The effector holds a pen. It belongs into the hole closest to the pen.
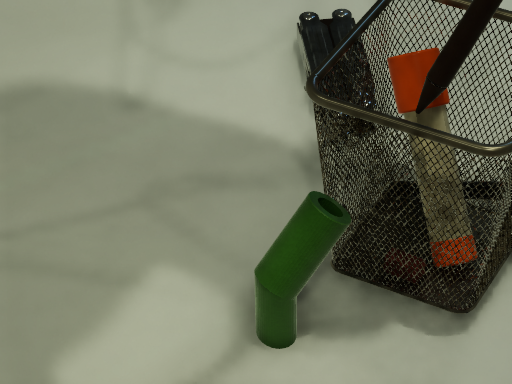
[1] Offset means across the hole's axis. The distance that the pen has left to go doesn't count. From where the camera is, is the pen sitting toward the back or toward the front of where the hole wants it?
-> back
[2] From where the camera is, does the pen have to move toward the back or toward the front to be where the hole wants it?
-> front
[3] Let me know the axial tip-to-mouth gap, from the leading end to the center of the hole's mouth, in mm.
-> 56.0 mm
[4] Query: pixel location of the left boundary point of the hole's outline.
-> [318, 198]
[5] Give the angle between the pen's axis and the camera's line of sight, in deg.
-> 69°
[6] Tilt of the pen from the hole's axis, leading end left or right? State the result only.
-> right
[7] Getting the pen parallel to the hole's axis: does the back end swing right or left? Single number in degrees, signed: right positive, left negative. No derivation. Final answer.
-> +4
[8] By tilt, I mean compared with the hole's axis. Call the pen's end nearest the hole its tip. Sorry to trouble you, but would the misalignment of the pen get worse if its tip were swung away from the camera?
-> Yes
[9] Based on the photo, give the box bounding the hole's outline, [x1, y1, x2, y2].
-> [317, 197, 342, 217]
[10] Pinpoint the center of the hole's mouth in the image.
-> [330, 207]
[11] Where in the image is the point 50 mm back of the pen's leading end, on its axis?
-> [478, 15]
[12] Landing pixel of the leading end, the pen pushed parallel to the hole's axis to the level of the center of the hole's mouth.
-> [343, 213]
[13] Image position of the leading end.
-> [417, 112]
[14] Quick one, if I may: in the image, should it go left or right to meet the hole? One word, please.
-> left
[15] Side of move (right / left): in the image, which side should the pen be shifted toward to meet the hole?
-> Left
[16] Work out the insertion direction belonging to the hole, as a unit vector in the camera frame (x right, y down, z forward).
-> [-0.54, 0.76, 0.36]
